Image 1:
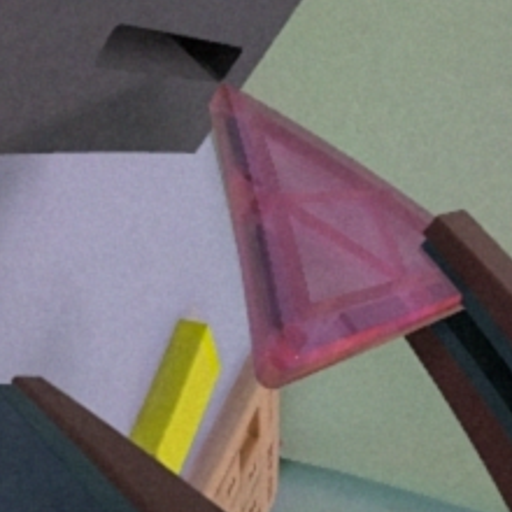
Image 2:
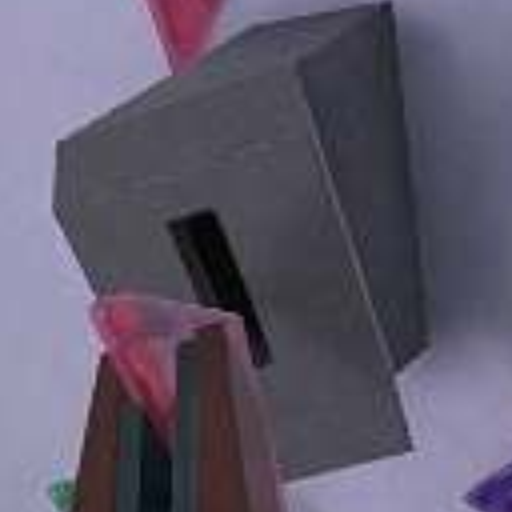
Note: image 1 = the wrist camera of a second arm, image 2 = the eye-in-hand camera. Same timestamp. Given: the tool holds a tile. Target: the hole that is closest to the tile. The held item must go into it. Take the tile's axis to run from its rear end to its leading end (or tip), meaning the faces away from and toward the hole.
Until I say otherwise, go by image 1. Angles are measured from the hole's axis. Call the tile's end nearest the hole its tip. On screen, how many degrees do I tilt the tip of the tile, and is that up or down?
3°, up

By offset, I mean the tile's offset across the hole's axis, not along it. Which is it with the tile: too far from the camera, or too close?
Too far from the camera, 2.2 mm.
